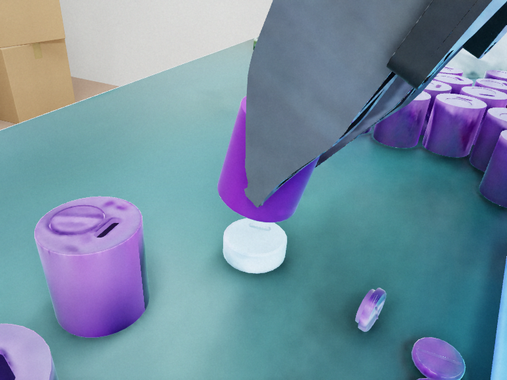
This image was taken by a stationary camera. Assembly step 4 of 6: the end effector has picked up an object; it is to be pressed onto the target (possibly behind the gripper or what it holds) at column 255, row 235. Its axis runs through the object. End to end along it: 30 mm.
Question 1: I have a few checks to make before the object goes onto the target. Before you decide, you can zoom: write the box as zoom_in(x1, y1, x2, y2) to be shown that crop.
zoom_in(130, 110, 310, 290)
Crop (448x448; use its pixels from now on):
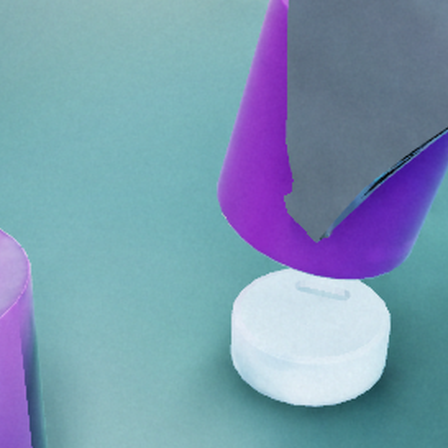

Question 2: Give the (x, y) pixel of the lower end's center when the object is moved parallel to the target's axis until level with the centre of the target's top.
[307, 321]

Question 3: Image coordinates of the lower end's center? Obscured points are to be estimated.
[316, 211]

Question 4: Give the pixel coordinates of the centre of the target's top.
[311, 311]

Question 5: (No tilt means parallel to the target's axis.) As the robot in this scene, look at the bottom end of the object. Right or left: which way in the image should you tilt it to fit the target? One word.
right

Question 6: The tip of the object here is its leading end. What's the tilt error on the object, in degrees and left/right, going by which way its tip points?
13° left

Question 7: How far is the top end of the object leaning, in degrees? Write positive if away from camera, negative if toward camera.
-4°

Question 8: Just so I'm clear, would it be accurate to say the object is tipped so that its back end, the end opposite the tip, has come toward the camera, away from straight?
Yes

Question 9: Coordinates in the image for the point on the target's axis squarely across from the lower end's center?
[320, 202]

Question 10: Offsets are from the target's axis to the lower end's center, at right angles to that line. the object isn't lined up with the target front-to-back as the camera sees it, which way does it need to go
back, away from the camera

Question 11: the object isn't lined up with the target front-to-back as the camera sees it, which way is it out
forward, toward the camera
